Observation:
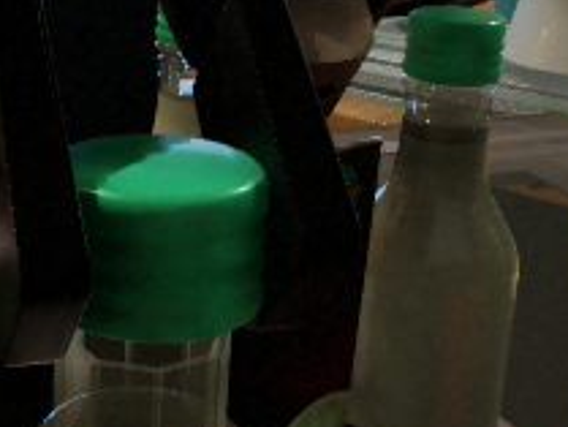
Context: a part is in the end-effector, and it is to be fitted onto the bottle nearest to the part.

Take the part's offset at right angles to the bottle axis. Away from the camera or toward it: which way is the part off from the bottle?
away

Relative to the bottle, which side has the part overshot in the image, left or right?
Right

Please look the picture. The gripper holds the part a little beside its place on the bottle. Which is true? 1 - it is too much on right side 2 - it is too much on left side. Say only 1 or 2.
1
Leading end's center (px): [151, 298]
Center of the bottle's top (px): [143, 331]
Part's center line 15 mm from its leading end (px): [156, 177]
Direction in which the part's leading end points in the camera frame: [-0.03, 0.95, 0.30]
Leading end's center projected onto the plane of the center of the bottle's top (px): [150, 317]
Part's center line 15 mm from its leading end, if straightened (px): [155, 178]
